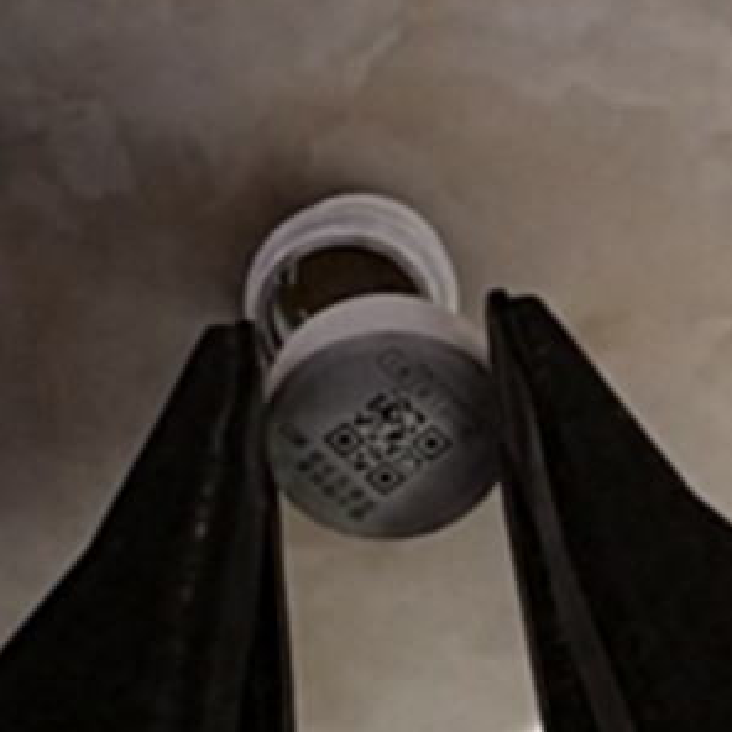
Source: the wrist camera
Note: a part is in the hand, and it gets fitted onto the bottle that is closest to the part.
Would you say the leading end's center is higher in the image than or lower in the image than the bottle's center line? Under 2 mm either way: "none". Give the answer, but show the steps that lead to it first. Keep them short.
Leading end at (385, 400), bottle at (344, 322)
Gap along the axis ≈ 9.4 mm
Pushed straight on, it lands at (387, 383)
Its miss has a component of 60.6 px down in the image
Scale that way ≈ 7.78 px/mm
Offset = 60.6 / 7.78 = 7.8 mm
So: lower
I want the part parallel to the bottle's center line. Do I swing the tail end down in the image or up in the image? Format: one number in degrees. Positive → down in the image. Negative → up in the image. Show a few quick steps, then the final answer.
Leading end at (385, 400)
10 mm back along its center line: (387, 436)
If it were straight, that would be at (384, 422)
The difference has a component of 14.3 px down in the image
At about 8.92 px/mm, that's 14.3 / 8.92 = 1.6 mm
Its tail end leans asin(1.6 / 10) = 9° that way, so its leading end points up in the image
So: -9
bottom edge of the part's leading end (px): (385, 498)
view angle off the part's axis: 23 degrees
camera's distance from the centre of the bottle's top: 12.4 cm
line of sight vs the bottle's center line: 10 degrees
